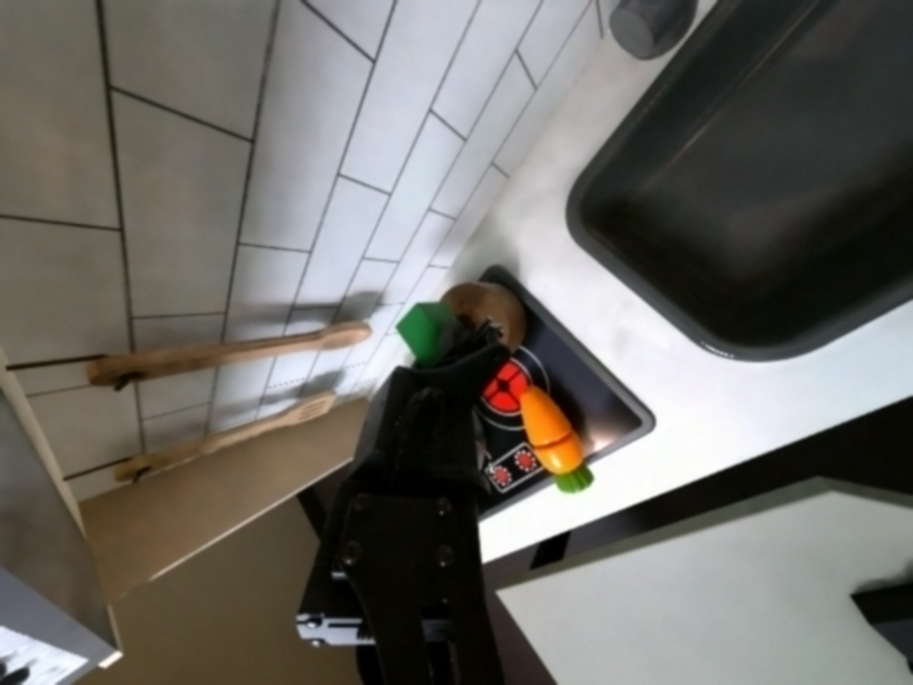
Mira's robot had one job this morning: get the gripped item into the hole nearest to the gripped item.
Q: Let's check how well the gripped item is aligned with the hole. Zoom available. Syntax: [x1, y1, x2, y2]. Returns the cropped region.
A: [380, 230, 530, 380]
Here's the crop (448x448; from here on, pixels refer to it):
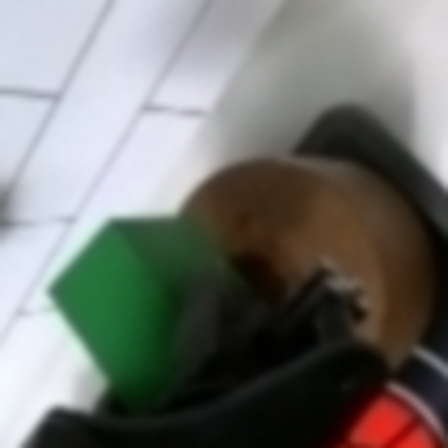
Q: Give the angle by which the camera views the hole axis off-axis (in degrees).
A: 33
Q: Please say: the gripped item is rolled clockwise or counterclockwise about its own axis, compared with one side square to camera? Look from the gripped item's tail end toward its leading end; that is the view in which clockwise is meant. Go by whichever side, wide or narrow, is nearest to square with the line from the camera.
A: Counterclockwise
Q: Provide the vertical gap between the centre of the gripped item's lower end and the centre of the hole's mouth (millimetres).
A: 27.4
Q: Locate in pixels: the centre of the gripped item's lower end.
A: [203, 302]
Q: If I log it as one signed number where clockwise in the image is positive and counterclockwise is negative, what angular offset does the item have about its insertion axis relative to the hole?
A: 6°
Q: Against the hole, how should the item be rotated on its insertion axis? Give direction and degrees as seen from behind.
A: Anticlockwise 6°
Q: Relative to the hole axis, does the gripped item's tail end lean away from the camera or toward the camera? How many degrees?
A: 6 degrees toward
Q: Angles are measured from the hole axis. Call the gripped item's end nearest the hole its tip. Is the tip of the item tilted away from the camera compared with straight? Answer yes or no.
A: yes
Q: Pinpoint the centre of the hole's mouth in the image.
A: [260, 293]
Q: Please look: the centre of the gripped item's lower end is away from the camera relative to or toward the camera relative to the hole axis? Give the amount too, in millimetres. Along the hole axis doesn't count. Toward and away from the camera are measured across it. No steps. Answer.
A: 0.4 mm away
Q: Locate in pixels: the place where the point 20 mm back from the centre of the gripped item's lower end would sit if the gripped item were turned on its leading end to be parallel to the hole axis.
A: [156, 313]
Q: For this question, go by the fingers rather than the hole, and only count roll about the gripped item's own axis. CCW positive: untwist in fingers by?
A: +7°
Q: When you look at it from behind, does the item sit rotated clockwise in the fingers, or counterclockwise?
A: clockwise
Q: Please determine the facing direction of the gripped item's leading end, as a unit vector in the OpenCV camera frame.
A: [0.47, -0.16, 0.87]
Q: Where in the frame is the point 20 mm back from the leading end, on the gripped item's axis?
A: [162, 312]
